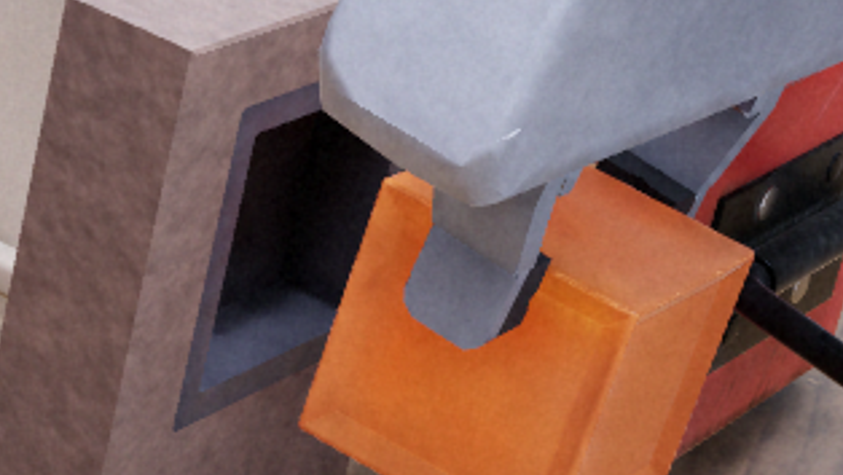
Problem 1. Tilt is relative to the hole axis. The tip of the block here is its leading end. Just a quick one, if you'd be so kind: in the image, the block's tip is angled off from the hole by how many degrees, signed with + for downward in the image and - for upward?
-3°
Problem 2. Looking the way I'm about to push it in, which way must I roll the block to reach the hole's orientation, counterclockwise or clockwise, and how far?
Counterclockwise, 3°.
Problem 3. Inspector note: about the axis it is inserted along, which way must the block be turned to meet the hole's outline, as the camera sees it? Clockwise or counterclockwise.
counterclockwise
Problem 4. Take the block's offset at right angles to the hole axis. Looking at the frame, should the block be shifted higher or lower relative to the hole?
Lower
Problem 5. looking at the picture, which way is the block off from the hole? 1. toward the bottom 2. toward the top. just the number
2
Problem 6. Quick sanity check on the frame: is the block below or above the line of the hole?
Above
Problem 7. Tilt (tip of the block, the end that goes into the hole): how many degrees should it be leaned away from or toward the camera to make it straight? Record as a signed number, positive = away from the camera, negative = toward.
4°
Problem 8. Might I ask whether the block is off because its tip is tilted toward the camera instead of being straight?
Yes
